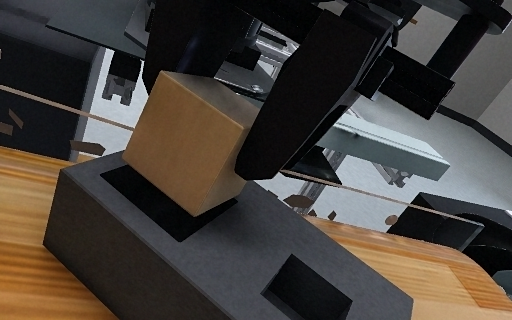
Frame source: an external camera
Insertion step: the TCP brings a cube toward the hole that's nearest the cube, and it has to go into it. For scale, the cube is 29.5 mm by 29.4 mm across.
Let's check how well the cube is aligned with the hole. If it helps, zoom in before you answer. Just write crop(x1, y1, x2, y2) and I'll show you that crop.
crop(30, 70, 270, 310)
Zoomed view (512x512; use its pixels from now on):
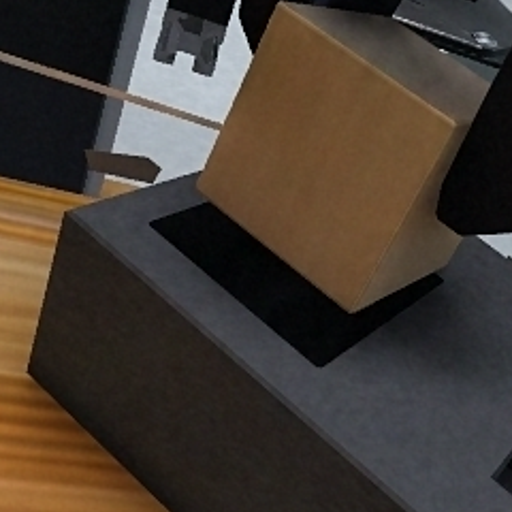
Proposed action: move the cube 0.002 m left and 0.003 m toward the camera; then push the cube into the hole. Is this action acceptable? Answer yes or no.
No. Tilt the cube's top 4 degrees left and 8 degrees toward the camera, pivoting on its leading end. Then make that move, and push it straight in.
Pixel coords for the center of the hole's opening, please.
[308, 254]
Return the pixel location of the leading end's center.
[329, 231]
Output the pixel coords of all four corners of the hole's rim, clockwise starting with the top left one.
[146, 222], [300, 169], [445, 281], [319, 369]
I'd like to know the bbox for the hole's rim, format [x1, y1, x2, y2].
[146, 169, 445, 369]
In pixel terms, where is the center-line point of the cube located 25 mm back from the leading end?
[403, 90]
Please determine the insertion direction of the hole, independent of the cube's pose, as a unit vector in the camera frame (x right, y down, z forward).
[-0.42, 0.79, 0.45]
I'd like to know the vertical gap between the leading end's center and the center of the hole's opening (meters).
0.003 m
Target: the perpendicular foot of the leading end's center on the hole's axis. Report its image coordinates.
[315, 237]
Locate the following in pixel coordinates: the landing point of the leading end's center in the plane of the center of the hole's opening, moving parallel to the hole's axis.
[322, 248]
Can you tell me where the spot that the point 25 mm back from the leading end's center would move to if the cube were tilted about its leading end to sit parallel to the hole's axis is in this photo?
[390, 92]
